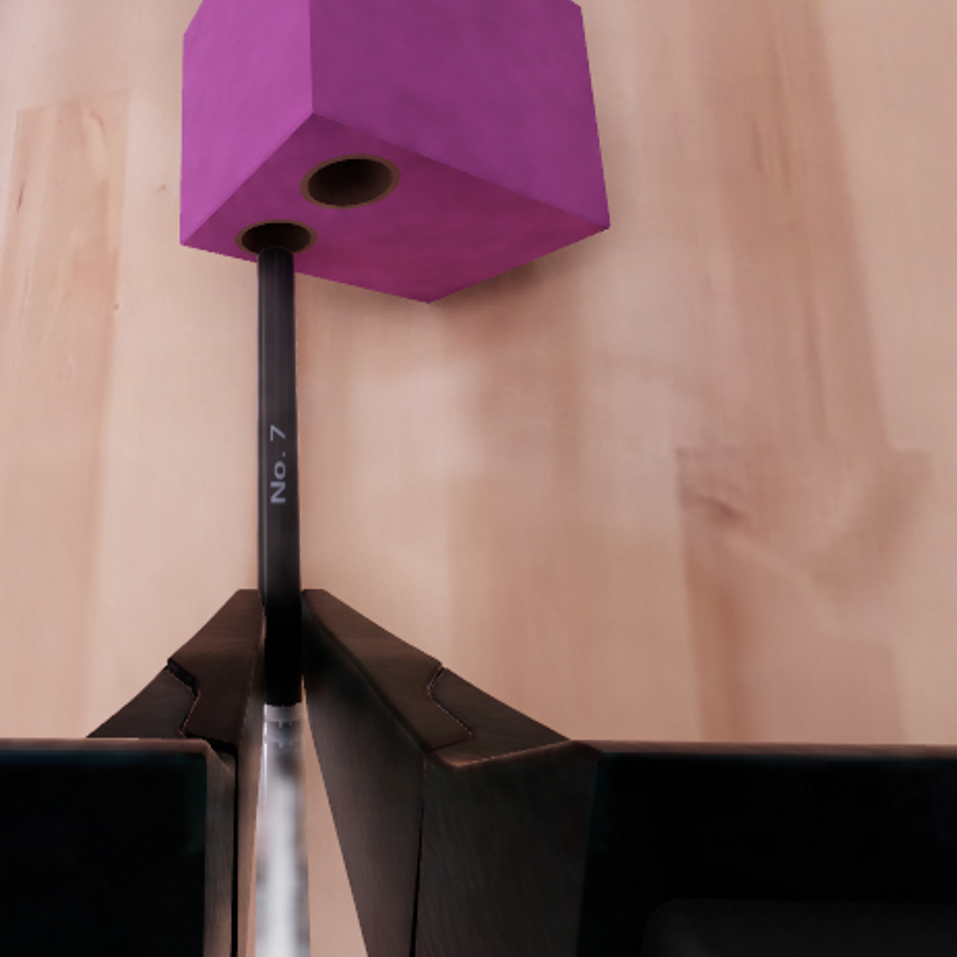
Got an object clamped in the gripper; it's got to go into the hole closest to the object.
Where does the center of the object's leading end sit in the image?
(275, 248)

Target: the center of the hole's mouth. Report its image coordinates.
(276, 239)

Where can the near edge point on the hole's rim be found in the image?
(275, 222)

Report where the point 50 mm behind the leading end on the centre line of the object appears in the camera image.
(278, 513)

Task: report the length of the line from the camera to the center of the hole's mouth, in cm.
11.4 cm

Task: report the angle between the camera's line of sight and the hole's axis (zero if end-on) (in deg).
63°

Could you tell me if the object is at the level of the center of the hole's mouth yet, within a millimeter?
Yes

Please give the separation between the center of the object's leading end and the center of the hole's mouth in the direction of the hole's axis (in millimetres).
0.2 mm

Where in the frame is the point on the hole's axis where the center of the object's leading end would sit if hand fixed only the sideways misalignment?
(276, 241)

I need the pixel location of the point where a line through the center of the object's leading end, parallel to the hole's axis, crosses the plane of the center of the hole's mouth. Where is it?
(275, 247)

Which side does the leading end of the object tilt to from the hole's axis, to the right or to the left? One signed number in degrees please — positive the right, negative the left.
0

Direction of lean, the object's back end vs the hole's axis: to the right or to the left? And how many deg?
0°

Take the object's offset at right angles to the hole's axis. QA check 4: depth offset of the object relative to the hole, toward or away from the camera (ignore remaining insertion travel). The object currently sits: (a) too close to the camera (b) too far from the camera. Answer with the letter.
b

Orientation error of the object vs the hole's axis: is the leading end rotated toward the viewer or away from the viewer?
Toward

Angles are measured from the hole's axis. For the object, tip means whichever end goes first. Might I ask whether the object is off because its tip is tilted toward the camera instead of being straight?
Yes
